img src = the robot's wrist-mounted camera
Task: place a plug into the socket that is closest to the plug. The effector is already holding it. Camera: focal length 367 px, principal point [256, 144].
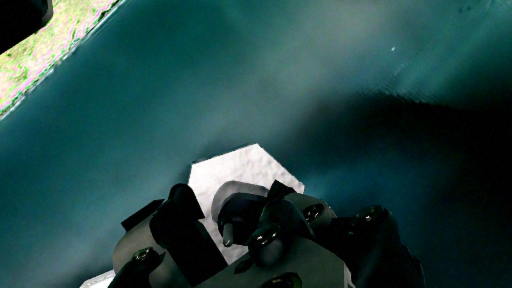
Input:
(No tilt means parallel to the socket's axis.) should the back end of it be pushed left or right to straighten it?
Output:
right
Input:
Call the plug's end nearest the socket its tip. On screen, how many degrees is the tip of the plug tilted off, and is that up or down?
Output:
16°, up
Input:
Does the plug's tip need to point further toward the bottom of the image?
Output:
Yes
